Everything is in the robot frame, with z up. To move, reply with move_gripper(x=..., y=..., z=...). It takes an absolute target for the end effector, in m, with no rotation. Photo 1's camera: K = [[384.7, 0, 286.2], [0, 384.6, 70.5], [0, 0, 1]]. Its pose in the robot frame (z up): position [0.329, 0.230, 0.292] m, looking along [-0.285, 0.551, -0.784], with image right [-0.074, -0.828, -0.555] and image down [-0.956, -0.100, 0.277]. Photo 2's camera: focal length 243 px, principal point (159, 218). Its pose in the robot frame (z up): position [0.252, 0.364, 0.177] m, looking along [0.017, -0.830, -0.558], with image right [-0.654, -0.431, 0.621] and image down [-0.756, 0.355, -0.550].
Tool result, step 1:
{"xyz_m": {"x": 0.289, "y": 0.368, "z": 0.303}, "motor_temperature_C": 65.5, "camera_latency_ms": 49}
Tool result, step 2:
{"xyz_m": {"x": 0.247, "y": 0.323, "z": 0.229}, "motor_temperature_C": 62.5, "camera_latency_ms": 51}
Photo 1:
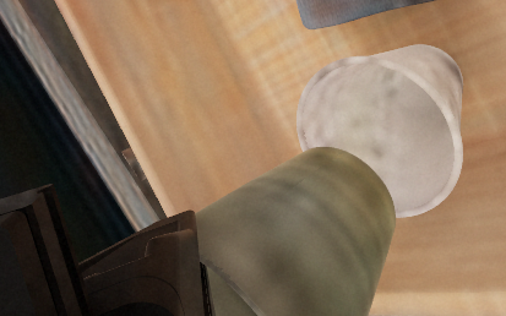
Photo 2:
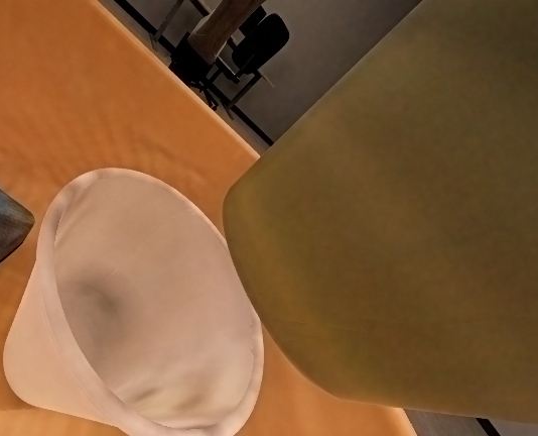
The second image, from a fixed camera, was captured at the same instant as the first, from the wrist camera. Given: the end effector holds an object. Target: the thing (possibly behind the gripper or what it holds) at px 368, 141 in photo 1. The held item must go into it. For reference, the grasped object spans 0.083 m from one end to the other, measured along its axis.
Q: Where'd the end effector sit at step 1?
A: {"x": 0.289, "y": 0.368, "z": 0.303}
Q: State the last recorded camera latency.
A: 51 ms
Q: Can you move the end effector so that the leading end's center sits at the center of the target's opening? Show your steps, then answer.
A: Now at {"x": 0.247, "y": 0.323, "z": 0.229}
Move by {"x": 0.016, "y": -0.002, "z": -0.027}
x: 0.247 + 0.016 = 0.263
y: 0.323 - 0.002 = 0.321
z: 0.229 - 0.027 = 0.202
So: move_gripper(x=0.263, y=0.321, z=0.202)
